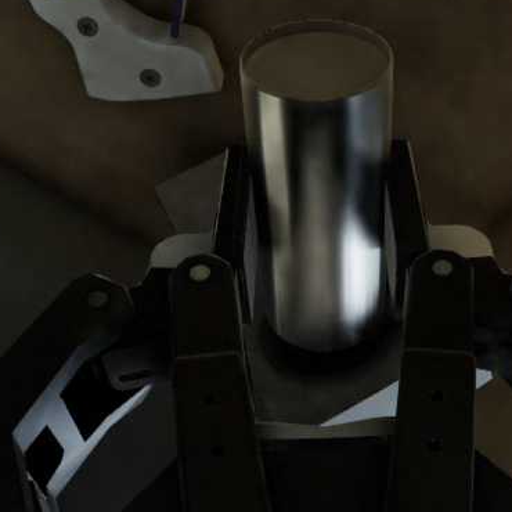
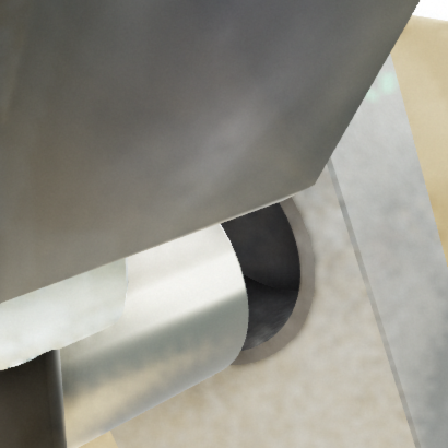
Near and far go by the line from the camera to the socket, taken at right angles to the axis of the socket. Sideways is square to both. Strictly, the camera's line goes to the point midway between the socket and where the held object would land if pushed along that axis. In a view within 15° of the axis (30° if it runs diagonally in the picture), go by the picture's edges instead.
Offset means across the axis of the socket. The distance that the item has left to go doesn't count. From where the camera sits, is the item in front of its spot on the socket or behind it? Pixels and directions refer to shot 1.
behind
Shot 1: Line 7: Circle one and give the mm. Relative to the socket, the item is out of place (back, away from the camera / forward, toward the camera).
Back, away from the camera, 2 mm
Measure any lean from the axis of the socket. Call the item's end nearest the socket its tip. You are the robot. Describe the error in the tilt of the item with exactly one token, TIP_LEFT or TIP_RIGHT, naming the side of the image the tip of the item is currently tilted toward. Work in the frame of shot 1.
TIP_LEFT
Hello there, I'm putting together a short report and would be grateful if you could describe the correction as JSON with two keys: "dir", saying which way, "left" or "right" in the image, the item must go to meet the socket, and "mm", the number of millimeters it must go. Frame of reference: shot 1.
{"dir": "left", "mm": 1}
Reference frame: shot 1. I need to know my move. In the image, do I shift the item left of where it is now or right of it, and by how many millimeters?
Left of it, 1 mm
